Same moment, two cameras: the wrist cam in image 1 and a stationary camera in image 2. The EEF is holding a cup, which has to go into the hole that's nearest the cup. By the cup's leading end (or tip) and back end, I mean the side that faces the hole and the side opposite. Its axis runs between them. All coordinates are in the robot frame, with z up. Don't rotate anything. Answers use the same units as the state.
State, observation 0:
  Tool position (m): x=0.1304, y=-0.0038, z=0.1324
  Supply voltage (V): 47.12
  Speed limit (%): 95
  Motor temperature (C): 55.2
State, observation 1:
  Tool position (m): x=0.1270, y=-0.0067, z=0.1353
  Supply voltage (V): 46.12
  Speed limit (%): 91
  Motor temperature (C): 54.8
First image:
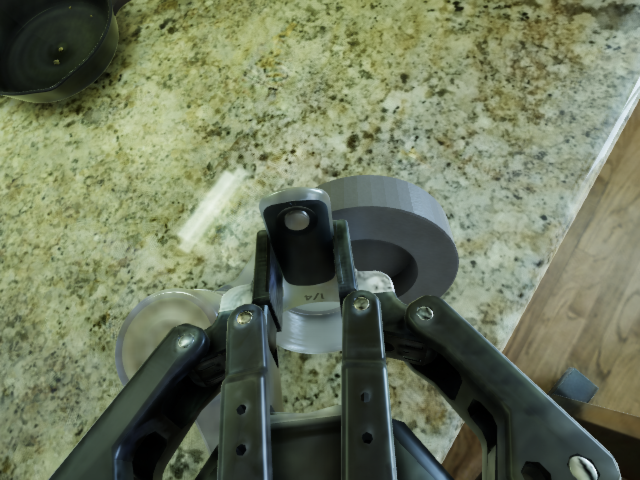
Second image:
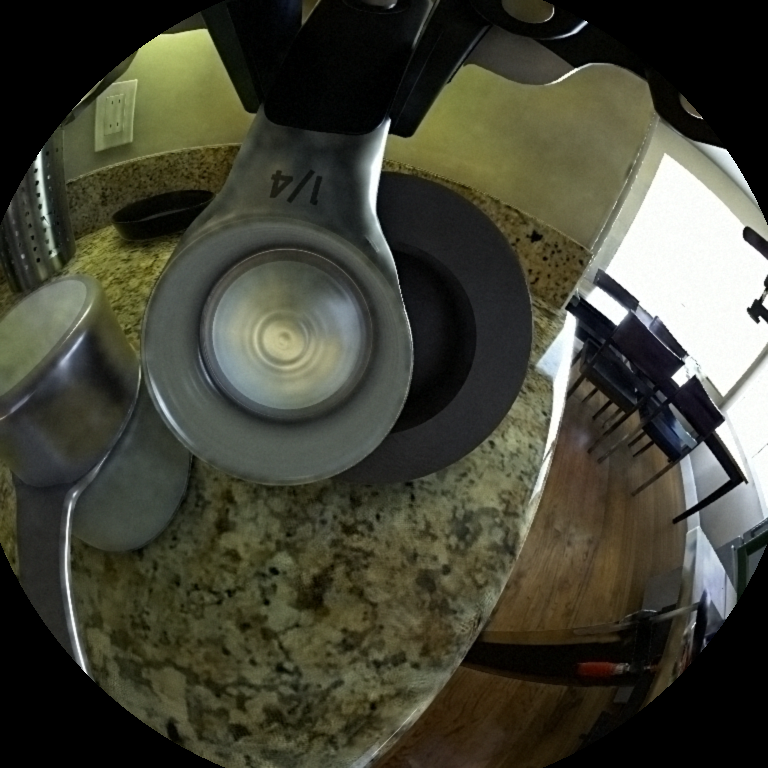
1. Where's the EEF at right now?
x=0.1270, y=-0.0067, z=0.1353
